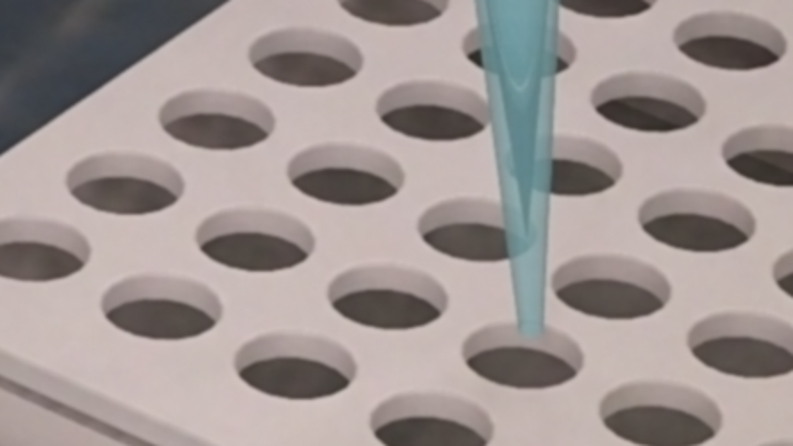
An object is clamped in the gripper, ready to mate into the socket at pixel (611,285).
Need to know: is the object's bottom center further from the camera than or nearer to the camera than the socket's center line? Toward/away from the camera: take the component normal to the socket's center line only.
Nearer
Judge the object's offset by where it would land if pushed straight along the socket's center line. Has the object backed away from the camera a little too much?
No
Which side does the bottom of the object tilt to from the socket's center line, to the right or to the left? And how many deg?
Right, 7°
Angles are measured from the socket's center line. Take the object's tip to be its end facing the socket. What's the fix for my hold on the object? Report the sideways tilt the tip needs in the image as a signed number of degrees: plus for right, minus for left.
-7°
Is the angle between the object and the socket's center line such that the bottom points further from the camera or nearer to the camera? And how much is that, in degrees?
Further, 3°
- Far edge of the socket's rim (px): (614, 253)
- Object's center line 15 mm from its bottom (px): (522, 136)
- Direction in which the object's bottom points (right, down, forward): [0.06, 0.81, 0.59]
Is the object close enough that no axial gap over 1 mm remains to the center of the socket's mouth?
Yes
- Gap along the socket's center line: 0.3 mm
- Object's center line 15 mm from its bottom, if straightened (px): (551, 132)
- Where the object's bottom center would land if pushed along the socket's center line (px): (530, 333)
